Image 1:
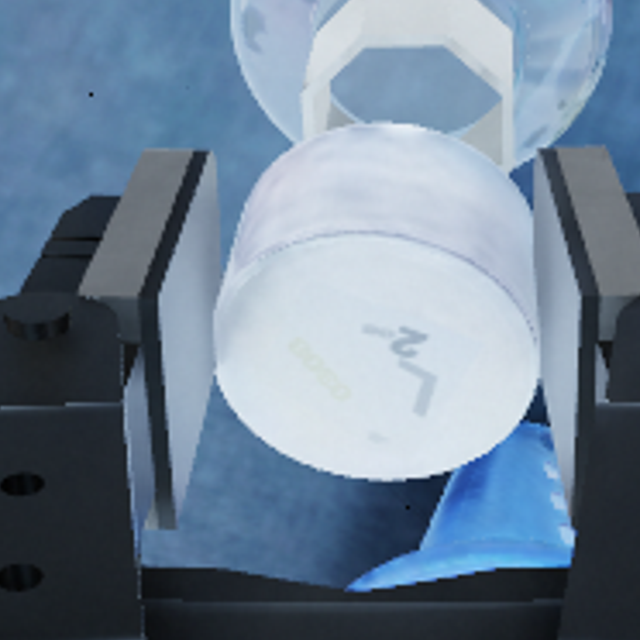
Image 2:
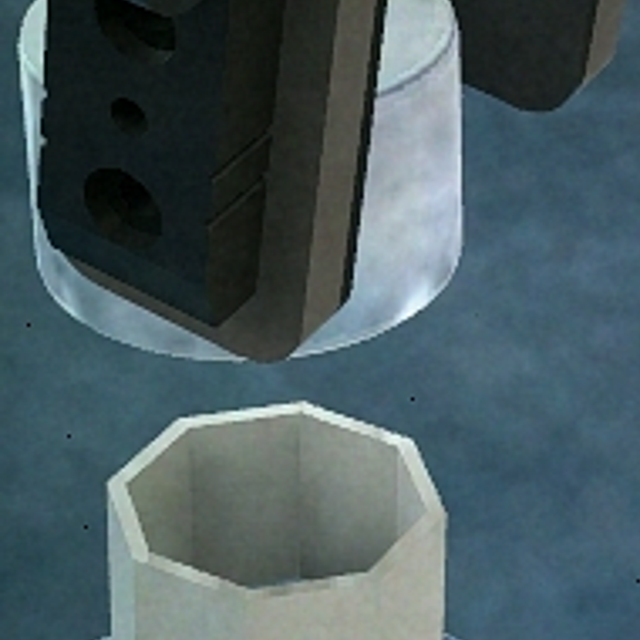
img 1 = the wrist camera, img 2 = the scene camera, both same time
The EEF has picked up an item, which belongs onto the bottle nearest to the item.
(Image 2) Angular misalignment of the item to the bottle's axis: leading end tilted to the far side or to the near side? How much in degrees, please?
near side, 4°
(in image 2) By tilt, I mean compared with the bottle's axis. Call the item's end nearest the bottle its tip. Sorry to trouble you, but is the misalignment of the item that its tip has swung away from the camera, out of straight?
No
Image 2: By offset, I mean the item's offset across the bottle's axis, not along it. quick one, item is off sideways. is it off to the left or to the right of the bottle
to the left
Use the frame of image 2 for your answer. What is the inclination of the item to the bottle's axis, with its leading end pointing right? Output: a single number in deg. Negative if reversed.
3
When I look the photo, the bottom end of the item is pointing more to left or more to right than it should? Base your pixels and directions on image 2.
right
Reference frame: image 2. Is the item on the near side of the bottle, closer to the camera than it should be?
No
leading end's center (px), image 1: (389, 244)
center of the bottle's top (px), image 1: (406, 131)
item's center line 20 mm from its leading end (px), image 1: (373, 359)
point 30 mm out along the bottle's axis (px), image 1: (394, 262)
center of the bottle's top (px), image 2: (278, 495)
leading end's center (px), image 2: (251, 260)
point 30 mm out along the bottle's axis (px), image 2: (279, 183)
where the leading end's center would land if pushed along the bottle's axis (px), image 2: (251, 476)
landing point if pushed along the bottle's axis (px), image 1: (399, 154)
